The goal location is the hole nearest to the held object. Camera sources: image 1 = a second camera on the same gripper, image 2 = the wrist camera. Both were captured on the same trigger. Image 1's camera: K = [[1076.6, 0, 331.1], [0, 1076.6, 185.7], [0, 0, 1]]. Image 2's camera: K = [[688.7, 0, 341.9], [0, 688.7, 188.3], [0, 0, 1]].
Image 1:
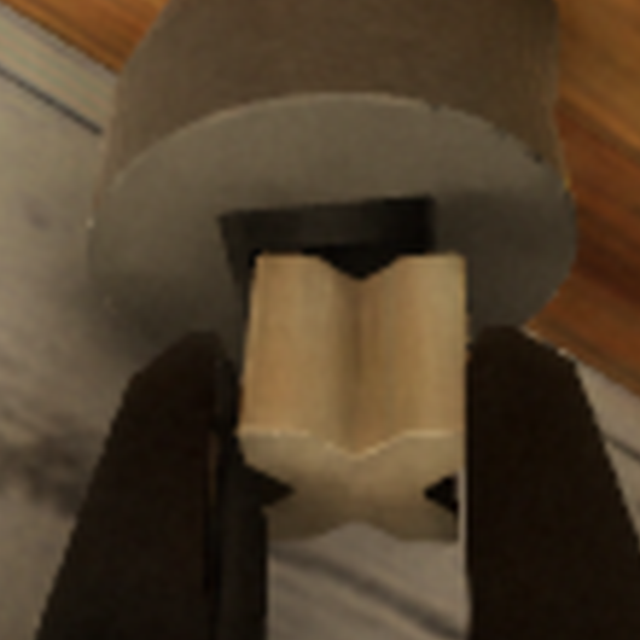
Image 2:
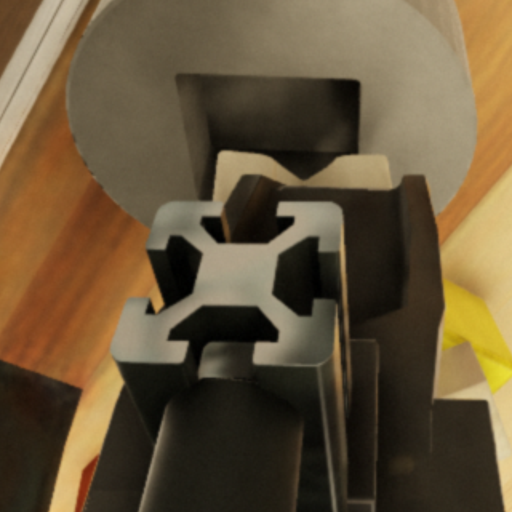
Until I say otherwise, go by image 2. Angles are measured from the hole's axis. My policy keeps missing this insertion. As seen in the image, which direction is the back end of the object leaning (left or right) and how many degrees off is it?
Right, 5 degrees
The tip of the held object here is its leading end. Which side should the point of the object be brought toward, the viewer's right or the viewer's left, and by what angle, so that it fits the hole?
The viewer's right, 5°
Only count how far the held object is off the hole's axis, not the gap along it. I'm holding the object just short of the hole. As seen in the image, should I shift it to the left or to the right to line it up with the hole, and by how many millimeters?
To the left, 5.7 mm
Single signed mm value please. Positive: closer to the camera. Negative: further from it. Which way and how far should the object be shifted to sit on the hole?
2.6
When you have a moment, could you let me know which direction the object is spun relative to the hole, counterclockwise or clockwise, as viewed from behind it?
Clockwise
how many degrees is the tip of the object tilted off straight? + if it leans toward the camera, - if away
-4°
